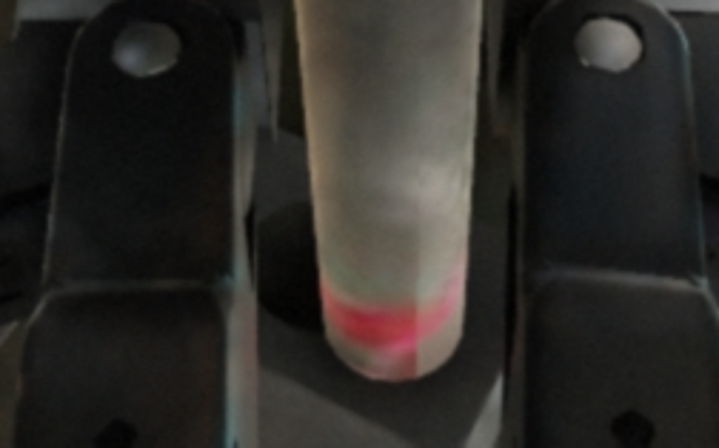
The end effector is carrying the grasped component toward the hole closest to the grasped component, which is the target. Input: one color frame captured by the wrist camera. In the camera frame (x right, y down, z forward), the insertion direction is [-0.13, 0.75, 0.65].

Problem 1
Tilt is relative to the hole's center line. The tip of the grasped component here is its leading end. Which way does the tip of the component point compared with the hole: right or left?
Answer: Right
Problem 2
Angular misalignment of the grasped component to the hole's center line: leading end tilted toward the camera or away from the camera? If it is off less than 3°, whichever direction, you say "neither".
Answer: neither
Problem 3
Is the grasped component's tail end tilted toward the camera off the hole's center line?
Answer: yes
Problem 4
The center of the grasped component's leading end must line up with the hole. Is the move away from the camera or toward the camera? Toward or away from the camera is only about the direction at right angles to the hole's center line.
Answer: away
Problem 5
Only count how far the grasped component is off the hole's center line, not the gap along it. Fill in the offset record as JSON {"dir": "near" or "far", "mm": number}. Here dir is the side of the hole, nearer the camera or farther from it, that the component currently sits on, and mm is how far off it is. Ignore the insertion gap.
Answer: {"dir": "near", "mm": 8.1}
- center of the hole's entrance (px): (322, 263)
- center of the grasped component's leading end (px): (393, 319)
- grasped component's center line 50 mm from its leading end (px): (385, 86)
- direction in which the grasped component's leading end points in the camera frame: [-0.02, 0.74, 0.68]
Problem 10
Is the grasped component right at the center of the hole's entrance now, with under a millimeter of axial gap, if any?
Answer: yes
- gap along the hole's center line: 1.0 mm
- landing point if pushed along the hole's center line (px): (392, 322)
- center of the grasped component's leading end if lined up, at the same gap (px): (322, 259)
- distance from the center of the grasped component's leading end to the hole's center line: 13.6 mm
